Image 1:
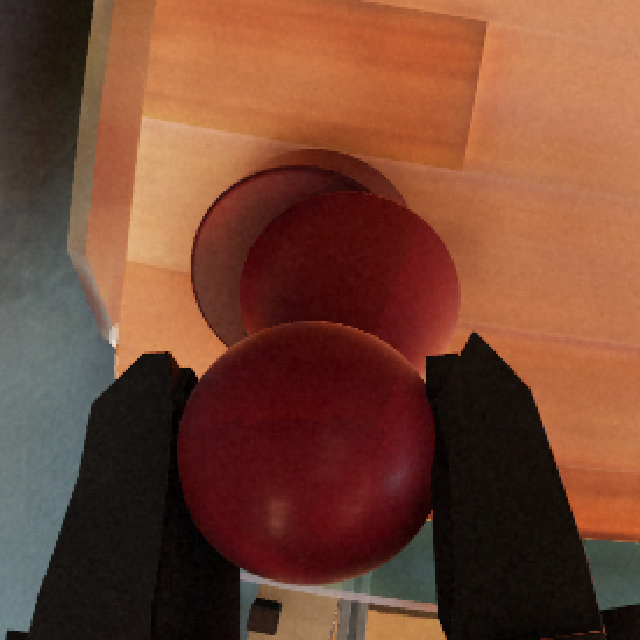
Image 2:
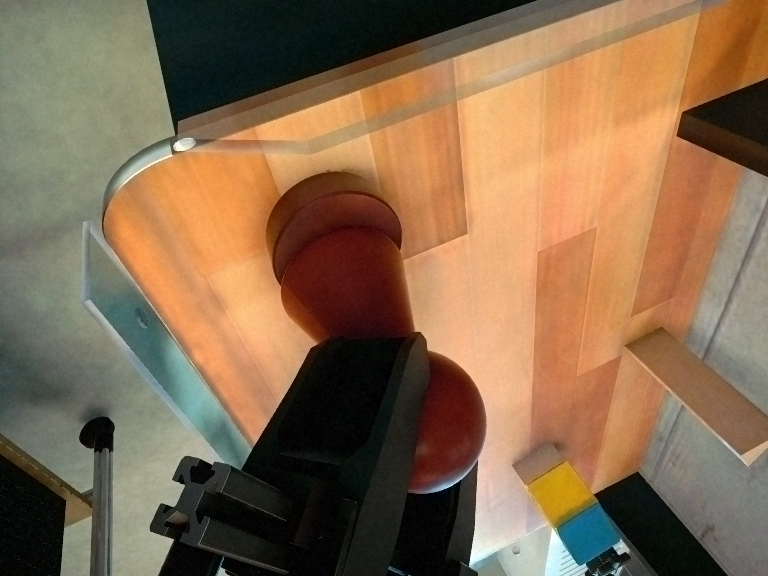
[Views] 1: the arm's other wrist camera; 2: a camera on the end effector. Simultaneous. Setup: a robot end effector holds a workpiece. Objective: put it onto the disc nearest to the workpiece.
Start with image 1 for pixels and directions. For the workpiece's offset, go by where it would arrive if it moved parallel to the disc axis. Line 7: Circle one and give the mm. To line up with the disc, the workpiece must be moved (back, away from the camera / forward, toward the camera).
Forward, toward the camera, 1 mm

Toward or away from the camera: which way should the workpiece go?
Toward the camera

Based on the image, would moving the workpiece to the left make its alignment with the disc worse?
No
